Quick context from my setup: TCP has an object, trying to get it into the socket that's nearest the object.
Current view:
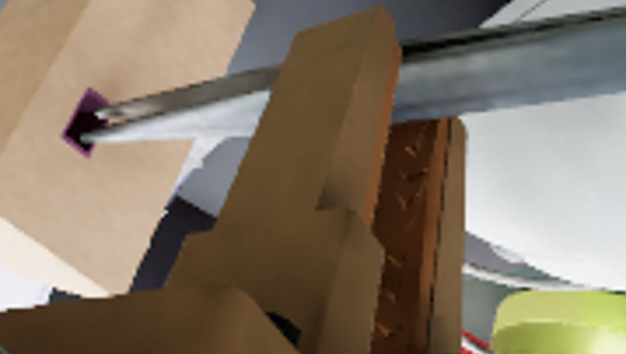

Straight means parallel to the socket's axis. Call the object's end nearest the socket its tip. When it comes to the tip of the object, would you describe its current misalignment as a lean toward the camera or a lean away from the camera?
Toward
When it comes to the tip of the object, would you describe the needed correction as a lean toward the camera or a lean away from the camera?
Away
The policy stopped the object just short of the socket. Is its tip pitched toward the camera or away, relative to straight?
Its tip is pitched toward the camera.
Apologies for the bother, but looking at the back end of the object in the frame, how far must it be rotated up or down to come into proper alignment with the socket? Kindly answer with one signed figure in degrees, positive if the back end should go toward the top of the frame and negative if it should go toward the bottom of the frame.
-6°
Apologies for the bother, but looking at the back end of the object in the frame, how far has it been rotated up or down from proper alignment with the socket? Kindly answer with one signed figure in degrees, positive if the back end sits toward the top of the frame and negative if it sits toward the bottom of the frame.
+6°
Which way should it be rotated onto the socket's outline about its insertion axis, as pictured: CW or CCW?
CCW
